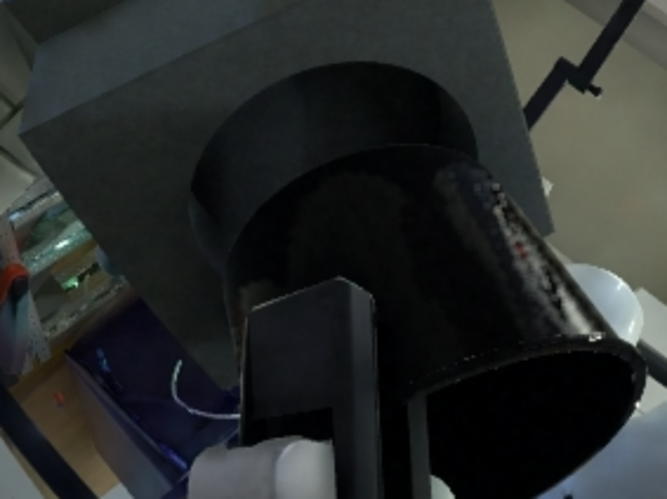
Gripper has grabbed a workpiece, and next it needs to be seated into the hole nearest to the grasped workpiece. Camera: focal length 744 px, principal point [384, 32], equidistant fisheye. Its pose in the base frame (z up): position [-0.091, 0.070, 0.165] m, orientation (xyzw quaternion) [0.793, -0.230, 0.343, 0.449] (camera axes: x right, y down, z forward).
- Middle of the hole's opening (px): [339, 196]
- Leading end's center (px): [367, 254]
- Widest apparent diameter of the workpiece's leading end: 287 px
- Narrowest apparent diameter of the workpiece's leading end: 185 px
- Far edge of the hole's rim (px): [382, 288]
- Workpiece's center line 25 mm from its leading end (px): [404, 333]
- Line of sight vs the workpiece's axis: 50.1 degrees
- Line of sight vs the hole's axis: 39.7 degrees
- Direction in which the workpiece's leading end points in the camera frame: [-0.32, -0.48, 0.81]
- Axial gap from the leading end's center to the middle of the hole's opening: 14.6 mm
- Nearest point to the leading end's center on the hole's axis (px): [356, 233]
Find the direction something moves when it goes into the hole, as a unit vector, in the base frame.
[0.36, -0.53, -0.77]
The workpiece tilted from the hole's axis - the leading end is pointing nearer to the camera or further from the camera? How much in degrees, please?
5.5 degrees nearer
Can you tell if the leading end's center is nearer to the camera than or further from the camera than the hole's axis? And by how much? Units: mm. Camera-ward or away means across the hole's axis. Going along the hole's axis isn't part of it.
7.9 mm further
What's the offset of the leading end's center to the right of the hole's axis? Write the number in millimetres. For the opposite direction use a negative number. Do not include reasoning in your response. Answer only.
0.4
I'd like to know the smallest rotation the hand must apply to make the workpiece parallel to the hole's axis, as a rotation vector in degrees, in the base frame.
[-5, 0, -3]
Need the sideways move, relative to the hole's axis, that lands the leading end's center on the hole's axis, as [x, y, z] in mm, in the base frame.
[1.3, 6.7, -4.0]
